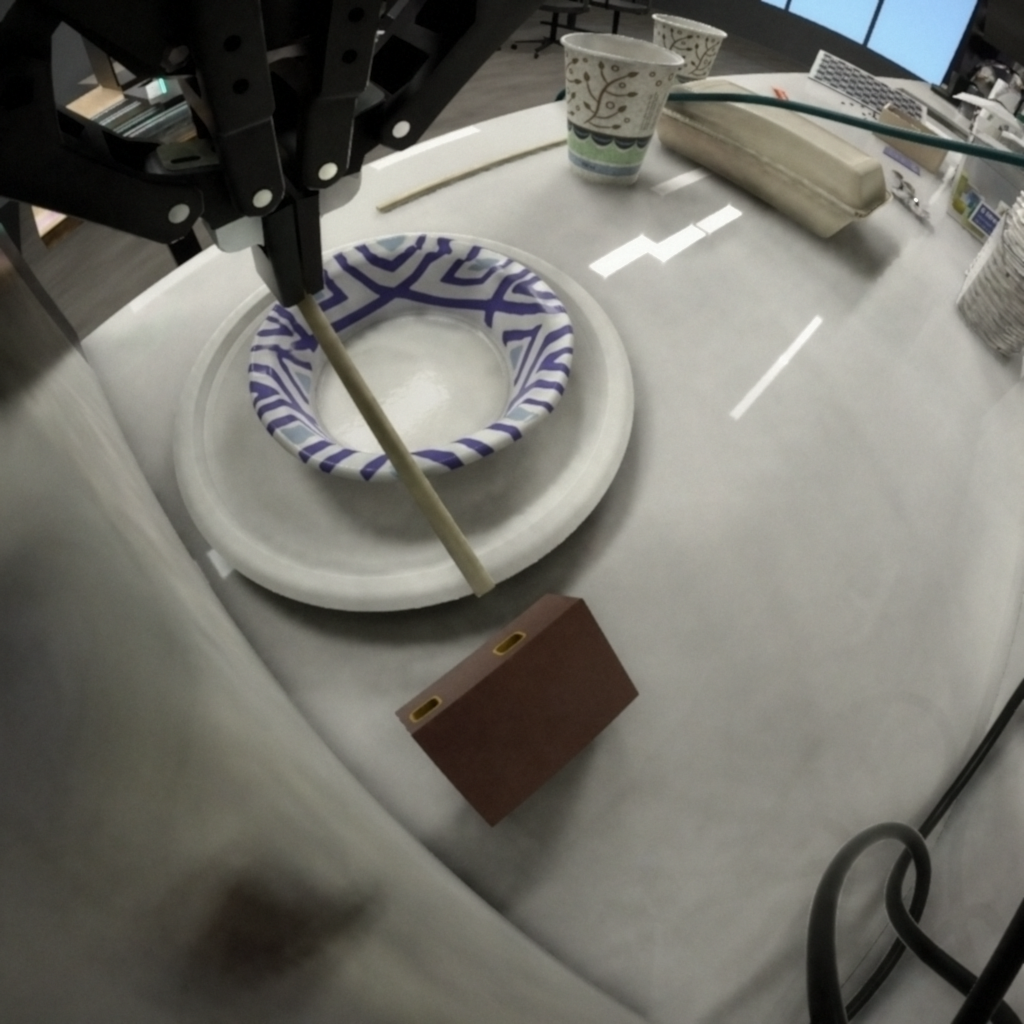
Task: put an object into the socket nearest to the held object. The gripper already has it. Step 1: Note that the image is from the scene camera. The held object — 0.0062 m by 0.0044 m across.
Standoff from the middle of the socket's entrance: 15.7 mm
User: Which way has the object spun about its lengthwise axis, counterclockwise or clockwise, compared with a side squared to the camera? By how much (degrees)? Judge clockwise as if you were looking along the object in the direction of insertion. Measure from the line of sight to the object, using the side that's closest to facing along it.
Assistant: Clockwise, 7°
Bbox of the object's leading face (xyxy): [477, 583, 495, 597]
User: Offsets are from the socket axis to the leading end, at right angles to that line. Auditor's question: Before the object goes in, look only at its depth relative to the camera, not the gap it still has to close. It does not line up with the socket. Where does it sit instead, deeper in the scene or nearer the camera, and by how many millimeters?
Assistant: Deeper in the scene, 4.0 mm
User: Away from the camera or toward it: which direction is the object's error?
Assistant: Away from the camera.
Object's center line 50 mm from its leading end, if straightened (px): (391, 439)
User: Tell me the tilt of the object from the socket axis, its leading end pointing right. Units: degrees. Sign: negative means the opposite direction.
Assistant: 1
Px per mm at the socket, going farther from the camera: 1.3
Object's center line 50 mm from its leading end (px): (389, 440)
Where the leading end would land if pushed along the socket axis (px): (514, 633)
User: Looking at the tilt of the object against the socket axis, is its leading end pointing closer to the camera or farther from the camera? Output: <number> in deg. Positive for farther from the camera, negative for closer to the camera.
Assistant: 0
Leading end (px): (486, 590)
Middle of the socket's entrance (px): (509, 643)
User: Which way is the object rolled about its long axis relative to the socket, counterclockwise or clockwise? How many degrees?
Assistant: Clockwise, 23°
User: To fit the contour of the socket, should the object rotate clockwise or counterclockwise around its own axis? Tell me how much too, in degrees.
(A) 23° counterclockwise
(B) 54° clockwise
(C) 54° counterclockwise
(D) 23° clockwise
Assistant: A
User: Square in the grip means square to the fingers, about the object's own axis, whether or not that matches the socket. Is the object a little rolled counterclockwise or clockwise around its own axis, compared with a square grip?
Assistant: Clockwise
